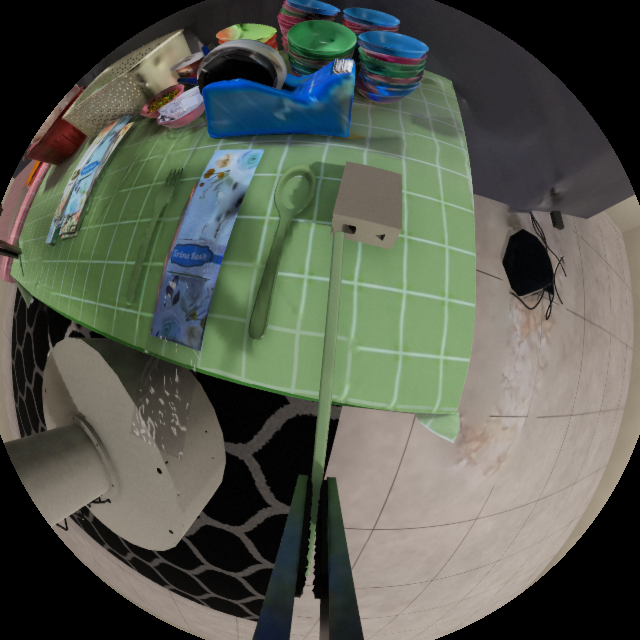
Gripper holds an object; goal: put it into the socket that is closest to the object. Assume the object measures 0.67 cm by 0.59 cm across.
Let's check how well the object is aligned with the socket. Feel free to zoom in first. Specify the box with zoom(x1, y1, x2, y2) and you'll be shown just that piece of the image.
zoom(280, 200, 380, 300)
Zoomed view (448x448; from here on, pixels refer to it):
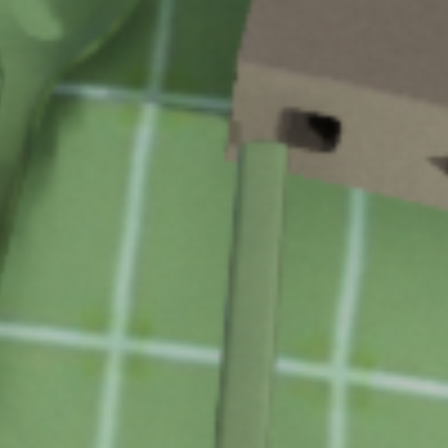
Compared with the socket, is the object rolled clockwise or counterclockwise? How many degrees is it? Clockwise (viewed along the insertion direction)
Can't tell exactly from this view: somewhere between 17° clockwise and 19° counterclockwise. A closer look or another angle would help.
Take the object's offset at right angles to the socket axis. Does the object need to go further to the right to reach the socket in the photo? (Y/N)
Y
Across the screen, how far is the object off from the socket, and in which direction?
5 mm to the left
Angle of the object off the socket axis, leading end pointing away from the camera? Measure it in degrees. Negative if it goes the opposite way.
4
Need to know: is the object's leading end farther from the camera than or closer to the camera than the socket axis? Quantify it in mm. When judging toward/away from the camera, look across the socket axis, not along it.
closer, 3 mm
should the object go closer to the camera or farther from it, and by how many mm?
farther from the camera, 3 mm
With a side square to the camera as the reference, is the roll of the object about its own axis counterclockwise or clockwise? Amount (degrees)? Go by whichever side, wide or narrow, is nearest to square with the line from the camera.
Can't tell exactly from this view: probably between 15° clockwise and 21° counterclockwise. A closer look or another angle would help.
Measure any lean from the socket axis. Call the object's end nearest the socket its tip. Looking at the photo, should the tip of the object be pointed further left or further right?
It should be pointed further right.
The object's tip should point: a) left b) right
b
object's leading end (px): [264, 151]
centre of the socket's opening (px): [307, 131]
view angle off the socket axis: 50°
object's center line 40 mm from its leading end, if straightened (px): [207, 411]
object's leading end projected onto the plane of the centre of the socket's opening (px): [273, 108]
